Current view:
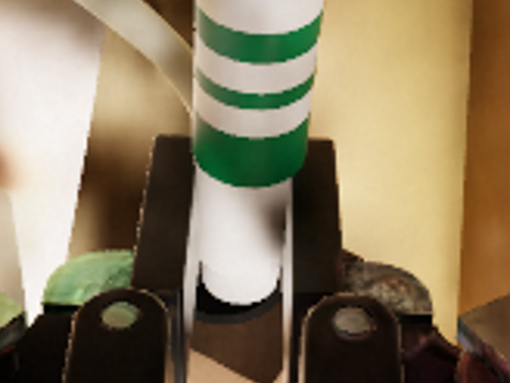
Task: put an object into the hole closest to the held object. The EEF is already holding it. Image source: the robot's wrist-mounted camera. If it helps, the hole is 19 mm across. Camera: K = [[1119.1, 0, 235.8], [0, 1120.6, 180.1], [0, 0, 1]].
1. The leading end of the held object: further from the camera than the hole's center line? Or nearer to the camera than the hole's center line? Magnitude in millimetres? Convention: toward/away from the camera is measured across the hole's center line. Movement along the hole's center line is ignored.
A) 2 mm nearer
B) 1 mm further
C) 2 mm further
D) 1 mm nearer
A

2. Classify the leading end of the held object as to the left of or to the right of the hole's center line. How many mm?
Right, 3 mm

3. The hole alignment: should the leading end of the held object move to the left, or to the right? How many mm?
Left, 3 mm

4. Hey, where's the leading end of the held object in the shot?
(239, 274)

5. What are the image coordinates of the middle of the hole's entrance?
(222, 272)

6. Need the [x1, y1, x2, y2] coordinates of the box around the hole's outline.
[167, 231, 277, 315]

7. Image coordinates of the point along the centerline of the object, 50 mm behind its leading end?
(257, 37)

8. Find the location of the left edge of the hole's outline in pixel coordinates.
(167, 270)

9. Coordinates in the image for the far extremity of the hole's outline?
(224, 231)

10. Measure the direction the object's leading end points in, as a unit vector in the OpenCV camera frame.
[-0.05, 0.72, 0.70]

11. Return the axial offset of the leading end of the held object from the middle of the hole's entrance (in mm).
2 mm

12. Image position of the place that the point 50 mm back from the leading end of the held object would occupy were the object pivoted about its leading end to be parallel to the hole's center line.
(250, 38)

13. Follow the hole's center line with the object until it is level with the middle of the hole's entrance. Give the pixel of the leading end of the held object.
(239, 281)
